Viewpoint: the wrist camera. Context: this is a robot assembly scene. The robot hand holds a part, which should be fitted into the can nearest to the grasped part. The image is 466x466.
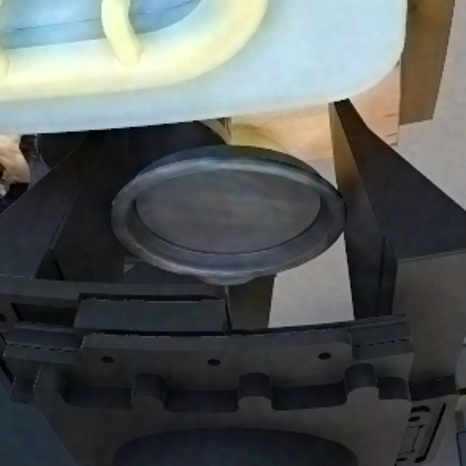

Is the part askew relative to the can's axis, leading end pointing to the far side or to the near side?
far side

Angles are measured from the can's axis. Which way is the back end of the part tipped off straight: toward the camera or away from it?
The back end is tipped toward the camera.

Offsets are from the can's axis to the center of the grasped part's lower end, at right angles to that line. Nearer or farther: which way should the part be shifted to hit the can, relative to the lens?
Farther

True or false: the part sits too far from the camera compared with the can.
False

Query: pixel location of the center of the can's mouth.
(132, 160)

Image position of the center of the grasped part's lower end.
(228, 205)

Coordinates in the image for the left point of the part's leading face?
(127, 199)

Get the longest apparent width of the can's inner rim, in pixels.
190

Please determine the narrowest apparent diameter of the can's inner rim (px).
93

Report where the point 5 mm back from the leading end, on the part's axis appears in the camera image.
(228, 219)

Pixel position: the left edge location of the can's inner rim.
(39, 152)

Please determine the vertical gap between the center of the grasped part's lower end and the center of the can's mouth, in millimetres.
20.2

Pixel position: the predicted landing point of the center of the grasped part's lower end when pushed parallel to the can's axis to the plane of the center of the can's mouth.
(227, 148)

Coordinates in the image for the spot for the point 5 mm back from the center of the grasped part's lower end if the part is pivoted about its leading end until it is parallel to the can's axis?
(228, 220)

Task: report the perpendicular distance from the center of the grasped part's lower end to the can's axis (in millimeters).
31.6
